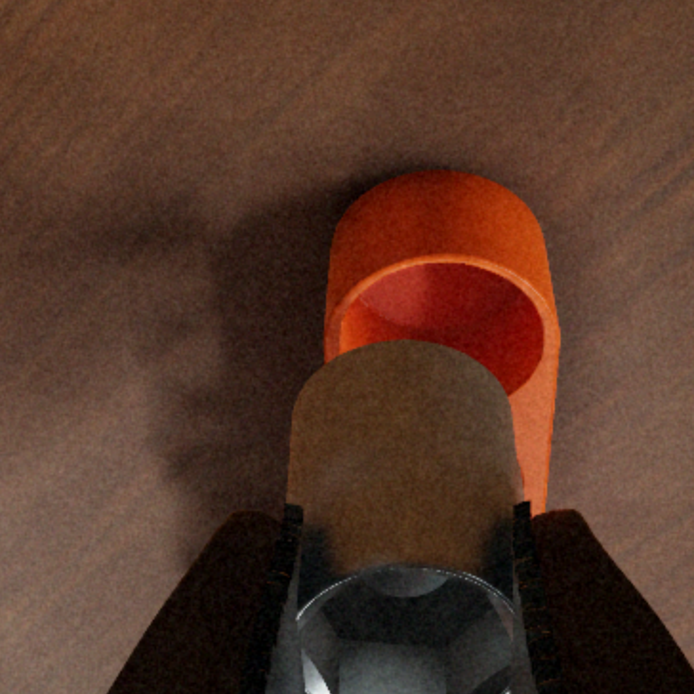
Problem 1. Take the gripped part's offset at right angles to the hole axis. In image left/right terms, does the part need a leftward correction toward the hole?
No
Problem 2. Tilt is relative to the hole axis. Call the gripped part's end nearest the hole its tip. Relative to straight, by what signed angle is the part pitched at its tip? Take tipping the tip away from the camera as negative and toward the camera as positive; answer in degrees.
-3°
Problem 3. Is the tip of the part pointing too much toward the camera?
No
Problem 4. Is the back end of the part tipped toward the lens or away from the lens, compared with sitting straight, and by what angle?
Toward the lens, 3°
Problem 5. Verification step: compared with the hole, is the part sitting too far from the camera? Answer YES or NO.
NO
